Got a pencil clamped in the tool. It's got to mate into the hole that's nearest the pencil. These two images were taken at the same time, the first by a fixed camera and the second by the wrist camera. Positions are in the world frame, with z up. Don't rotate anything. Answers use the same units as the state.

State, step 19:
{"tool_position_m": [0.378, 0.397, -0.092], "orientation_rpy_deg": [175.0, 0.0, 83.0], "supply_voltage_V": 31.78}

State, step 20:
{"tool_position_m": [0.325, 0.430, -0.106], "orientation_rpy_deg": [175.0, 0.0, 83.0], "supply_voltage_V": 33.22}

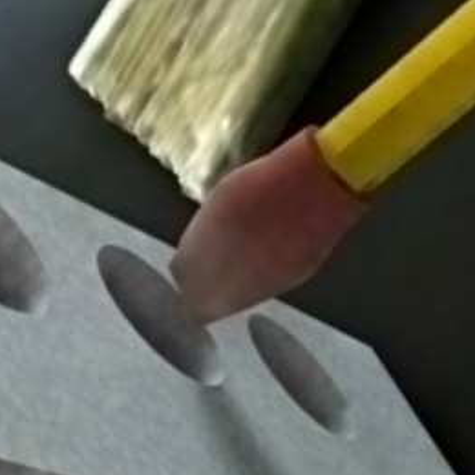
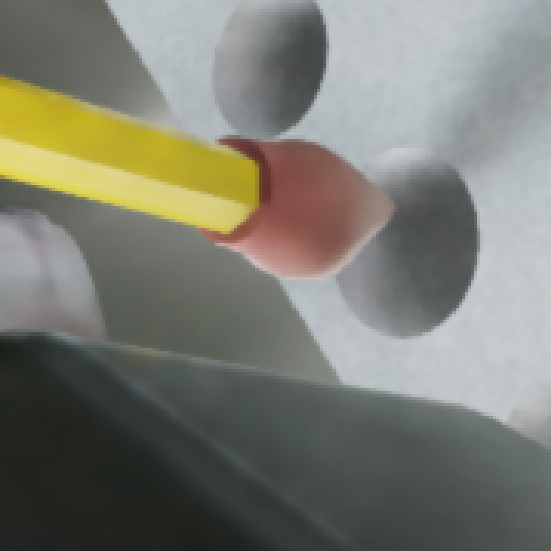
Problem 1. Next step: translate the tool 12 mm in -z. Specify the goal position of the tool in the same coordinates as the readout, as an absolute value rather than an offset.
[0.325, 0.430, -0.118]
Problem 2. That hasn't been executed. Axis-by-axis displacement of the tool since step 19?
[-0.053, 0.033, -0.014]
